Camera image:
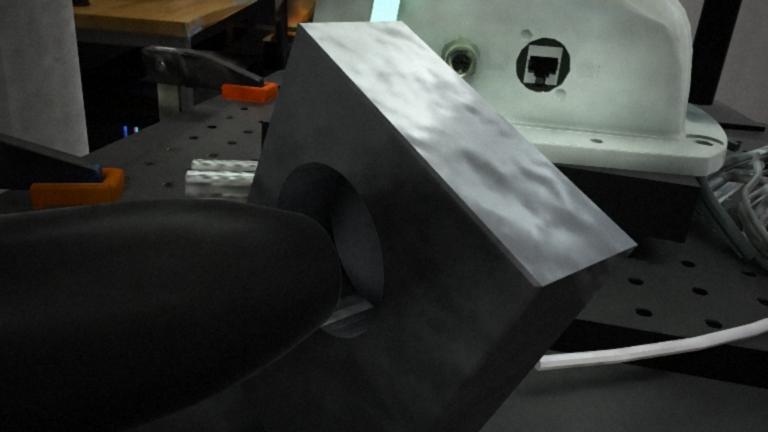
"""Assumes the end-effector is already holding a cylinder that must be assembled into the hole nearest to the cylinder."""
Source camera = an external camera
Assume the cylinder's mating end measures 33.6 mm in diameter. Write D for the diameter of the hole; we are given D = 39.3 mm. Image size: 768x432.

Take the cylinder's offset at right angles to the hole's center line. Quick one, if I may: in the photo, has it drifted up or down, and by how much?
Down, 3 mm
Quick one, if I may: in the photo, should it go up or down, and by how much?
Up, 3 mm
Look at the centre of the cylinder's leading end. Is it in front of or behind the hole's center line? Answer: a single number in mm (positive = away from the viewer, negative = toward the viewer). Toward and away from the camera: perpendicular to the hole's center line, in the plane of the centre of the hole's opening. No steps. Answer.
4
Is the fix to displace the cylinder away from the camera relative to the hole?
No
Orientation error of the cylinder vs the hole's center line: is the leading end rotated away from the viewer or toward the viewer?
away
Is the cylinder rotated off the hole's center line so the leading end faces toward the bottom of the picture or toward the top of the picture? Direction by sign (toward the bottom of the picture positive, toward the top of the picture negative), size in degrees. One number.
3
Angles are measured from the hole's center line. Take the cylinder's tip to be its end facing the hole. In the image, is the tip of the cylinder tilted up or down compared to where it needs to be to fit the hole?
down
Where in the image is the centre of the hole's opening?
[324, 251]
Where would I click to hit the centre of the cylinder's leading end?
[307, 269]
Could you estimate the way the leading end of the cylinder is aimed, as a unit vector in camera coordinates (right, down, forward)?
[0.69, -0.12, 0.71]
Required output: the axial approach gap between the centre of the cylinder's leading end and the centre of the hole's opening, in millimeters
3
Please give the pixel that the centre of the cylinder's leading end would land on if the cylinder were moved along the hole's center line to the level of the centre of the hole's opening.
[318, 266]
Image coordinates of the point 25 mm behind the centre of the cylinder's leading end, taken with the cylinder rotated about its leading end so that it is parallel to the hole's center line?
[202, 301]
